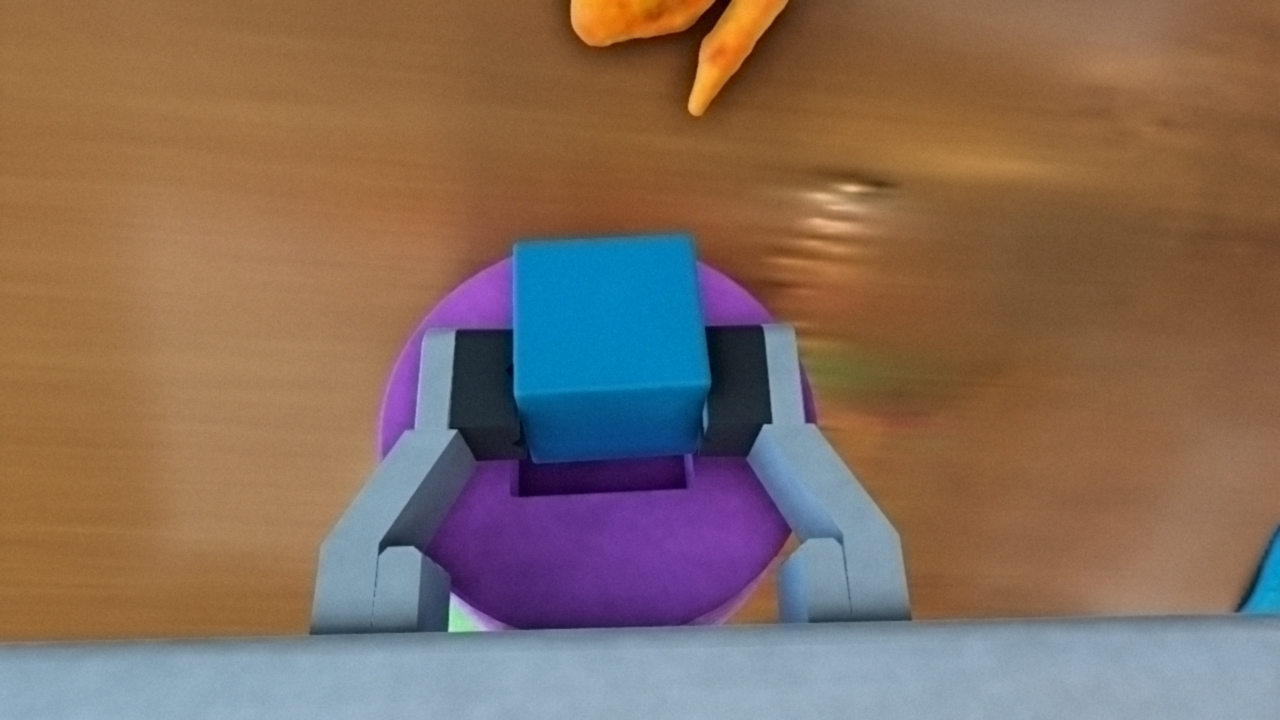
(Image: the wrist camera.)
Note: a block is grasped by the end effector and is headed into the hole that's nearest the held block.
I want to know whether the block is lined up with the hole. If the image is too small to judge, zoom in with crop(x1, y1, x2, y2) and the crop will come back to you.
crop(450, 230, 840, 620)
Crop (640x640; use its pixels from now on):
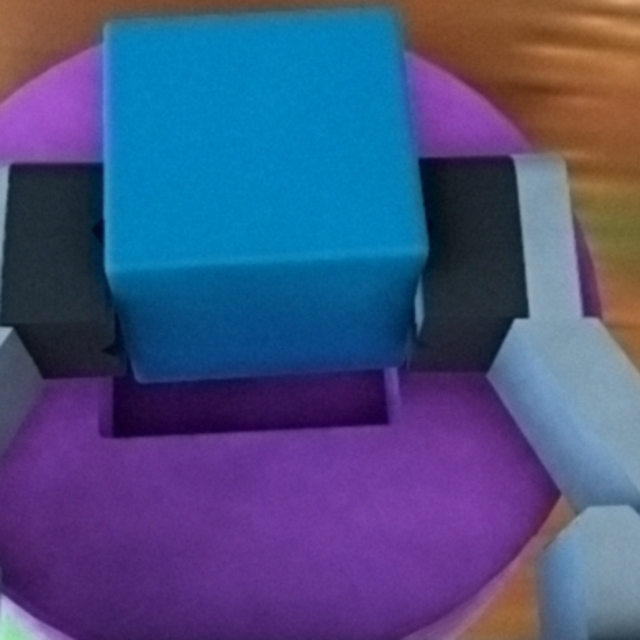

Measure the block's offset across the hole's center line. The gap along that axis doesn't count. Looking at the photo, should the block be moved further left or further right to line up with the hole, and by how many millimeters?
Further left, 2.1 mm

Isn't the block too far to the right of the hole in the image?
Yes
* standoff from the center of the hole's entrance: 3.3 mm
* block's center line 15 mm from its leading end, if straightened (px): (262, 196)
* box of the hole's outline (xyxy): [98, 176, 402, 439]
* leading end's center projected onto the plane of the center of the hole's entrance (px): (263, 276)
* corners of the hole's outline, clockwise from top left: (102, 187), (378, 176), (402, 423), (98, 439)
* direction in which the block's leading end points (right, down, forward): [-0.02, 0.46, 0.89]

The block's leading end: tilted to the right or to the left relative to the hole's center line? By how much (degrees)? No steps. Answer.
0 degrees
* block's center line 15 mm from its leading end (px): (261, 199)
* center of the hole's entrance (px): (245, 300)
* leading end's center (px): (263, 263)

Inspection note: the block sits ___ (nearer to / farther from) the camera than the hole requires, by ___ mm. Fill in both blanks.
Farther from, 2.9 mm

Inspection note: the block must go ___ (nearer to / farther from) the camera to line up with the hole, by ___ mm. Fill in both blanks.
Nearer to, 2.9 mm
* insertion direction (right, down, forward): [-0.02, 0.48, 0.88]

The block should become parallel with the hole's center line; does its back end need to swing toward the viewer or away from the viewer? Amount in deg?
1 degree away
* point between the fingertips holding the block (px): (264, 169)

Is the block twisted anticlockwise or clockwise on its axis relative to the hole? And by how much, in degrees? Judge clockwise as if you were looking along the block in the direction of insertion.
1 degree anticlockwise
